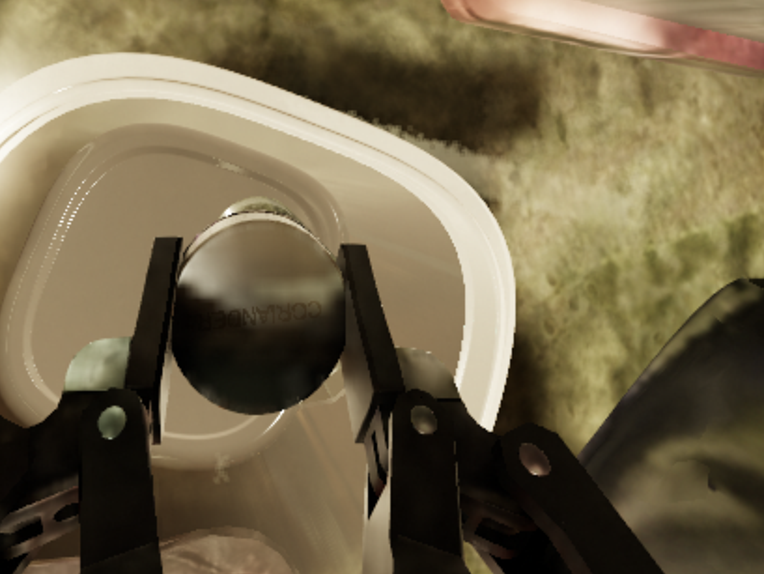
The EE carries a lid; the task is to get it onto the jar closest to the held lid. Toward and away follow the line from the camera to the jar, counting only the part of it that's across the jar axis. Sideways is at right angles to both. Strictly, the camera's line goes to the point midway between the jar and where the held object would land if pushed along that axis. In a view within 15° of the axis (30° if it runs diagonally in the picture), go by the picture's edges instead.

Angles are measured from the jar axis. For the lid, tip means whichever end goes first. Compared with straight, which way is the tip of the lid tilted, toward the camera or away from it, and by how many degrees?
Away from the camera, 12°
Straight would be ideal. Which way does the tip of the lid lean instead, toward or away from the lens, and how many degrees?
Away from the lens, 12°
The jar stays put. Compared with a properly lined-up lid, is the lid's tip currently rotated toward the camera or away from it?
The tip is rotated 12° away from the camera.
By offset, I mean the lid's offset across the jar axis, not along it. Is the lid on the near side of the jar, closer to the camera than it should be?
Yes
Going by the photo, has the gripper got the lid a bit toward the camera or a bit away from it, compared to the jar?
A bit toward the camera, 25.0 mm.
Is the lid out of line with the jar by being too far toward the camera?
Yes
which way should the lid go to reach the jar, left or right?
right
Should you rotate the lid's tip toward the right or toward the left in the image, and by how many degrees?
Toward the left, 3°
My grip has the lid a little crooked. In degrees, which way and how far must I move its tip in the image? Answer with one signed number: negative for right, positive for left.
3°
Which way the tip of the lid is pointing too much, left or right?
It points too much to the right.
